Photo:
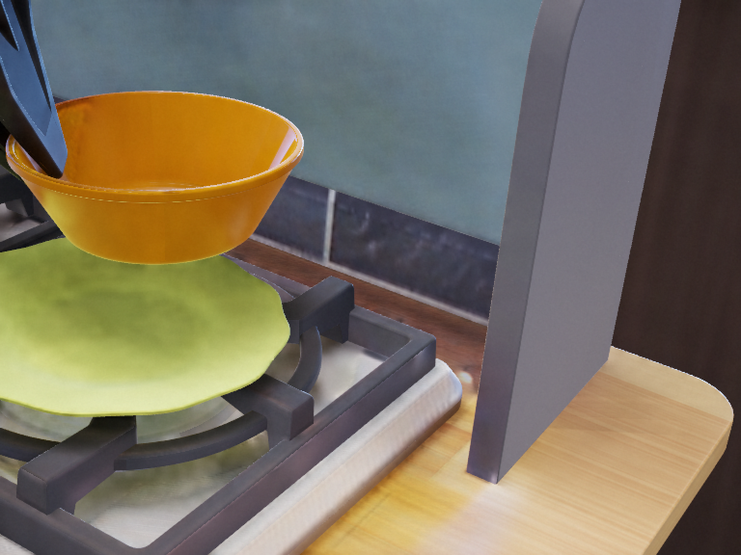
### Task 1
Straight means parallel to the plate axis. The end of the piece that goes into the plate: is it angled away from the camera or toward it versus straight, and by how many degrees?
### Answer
Toward the camera, 3°

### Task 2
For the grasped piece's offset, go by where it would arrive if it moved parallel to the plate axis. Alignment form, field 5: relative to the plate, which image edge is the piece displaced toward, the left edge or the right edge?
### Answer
Right edge

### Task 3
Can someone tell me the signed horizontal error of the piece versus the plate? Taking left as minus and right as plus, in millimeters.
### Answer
+10.2 mm

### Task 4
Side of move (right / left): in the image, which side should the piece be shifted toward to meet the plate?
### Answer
Left

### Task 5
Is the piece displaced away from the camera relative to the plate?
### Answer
Yes

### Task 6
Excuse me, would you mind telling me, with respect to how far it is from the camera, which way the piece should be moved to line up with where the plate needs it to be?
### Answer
Nearer the camera

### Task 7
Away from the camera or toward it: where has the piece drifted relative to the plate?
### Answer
Away from it

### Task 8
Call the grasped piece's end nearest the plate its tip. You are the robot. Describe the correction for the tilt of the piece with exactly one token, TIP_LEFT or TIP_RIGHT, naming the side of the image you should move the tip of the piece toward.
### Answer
TIP_LEFT

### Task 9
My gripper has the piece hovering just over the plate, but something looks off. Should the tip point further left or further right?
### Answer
Further left.

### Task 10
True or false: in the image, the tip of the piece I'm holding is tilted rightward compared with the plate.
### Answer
True
